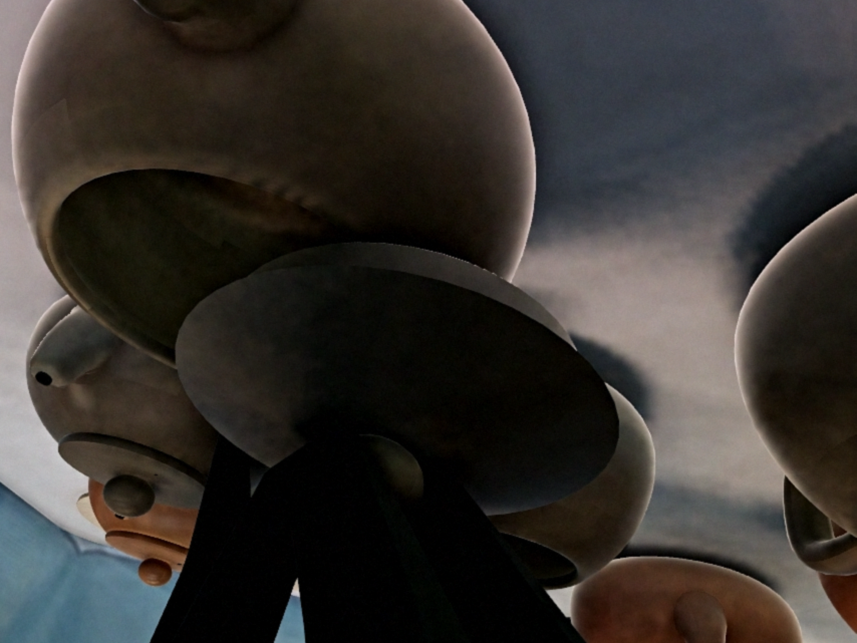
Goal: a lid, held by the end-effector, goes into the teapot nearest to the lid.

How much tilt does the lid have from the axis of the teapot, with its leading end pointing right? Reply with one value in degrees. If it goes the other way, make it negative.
0

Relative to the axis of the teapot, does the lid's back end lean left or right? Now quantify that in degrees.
0 degrees

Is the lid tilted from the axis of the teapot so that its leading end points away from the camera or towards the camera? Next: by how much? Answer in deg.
5 degrees away
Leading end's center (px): [395, 370]
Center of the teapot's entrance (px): [233, 307]
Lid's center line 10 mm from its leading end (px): [381, 430]
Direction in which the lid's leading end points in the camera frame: [0.23, -0.79, 0.57]
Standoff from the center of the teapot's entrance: 3.7 mm
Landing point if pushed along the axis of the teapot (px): [400, 348]
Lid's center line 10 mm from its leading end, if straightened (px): [380, 433]
